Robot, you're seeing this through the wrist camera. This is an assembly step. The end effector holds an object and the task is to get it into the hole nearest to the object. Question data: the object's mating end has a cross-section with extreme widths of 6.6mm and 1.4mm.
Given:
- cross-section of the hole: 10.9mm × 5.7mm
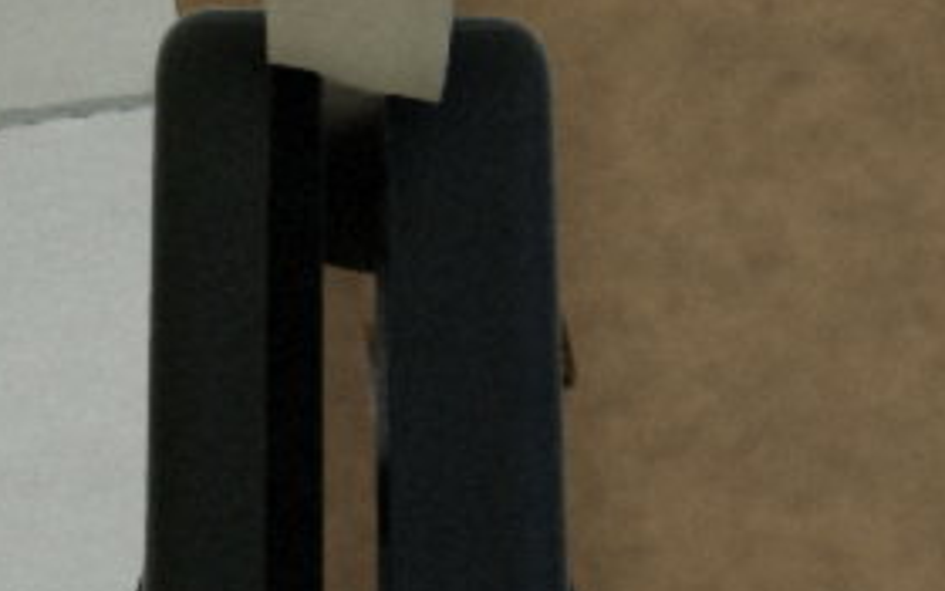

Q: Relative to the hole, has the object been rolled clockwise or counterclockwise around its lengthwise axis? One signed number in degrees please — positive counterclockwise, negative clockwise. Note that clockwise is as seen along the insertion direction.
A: -22
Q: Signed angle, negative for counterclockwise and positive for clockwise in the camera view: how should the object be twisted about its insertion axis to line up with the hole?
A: -22°
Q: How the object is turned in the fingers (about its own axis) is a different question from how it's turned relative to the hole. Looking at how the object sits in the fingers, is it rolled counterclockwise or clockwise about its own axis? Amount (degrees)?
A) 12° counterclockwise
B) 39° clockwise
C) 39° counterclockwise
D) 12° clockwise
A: D
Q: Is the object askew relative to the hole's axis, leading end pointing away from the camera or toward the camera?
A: Away
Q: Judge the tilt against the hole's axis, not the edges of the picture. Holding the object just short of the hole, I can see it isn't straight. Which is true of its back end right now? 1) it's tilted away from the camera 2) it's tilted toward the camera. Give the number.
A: 2
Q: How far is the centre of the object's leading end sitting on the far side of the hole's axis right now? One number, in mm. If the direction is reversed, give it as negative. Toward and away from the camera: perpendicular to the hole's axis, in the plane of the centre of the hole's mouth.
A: -2.1
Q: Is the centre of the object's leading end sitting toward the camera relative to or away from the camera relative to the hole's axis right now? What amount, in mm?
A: 2.1 mm toward
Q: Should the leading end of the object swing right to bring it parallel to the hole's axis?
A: Yes
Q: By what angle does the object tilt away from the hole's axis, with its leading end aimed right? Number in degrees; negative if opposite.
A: -6
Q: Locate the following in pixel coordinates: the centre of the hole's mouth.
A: (465, 354)
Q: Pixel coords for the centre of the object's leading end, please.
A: (352, 257)
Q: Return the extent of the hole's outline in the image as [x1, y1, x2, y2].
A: [353, 284, 579, 425]
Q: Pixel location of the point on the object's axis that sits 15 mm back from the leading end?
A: (355, 129)
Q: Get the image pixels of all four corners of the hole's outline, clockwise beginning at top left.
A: (353, 325), (557, 284), (579, 384), (372, 425)
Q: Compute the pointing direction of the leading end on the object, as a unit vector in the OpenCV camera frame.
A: [0.03, 0.32, 0.95]
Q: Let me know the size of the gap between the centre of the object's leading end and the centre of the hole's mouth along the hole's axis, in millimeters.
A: 23.6
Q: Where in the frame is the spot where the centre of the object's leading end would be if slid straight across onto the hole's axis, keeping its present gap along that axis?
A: (430, 192)
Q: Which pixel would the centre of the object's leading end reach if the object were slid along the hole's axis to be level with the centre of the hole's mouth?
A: (399, 410)
